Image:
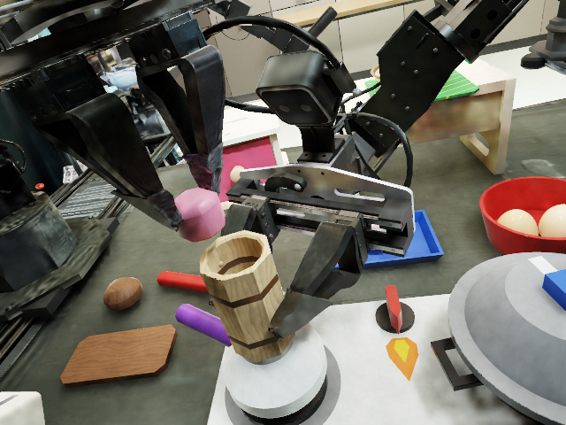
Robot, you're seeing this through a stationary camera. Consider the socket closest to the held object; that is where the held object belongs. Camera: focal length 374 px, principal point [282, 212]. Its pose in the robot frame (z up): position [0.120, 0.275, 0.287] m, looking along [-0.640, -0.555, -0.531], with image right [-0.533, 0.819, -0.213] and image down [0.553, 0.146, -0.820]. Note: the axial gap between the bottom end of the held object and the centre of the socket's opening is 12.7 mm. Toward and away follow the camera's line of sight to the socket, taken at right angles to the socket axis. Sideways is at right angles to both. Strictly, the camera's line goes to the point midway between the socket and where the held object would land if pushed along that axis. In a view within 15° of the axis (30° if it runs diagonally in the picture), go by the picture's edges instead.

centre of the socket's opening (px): [234, 253]
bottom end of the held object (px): [205, 230]
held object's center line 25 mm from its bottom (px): [190, 197]
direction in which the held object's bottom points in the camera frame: [0.21, 0.78, 0.59]
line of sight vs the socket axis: 54 degrees
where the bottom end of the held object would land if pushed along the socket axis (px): [212, 247]
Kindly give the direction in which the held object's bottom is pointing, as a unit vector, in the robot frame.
[-0.06, -0.04, -1.00]
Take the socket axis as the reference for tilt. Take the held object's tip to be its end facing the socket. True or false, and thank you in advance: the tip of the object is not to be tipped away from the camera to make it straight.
True
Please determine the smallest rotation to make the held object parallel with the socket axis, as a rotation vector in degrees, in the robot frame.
[3, -3, 0]
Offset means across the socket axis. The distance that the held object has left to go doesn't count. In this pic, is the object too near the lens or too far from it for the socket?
Too far
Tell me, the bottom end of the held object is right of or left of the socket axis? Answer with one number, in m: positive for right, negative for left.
-0.0110
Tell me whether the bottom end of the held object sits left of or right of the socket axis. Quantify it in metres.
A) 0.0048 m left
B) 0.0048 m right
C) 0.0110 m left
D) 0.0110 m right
C
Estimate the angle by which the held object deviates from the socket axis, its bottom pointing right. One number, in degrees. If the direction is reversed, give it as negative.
+1
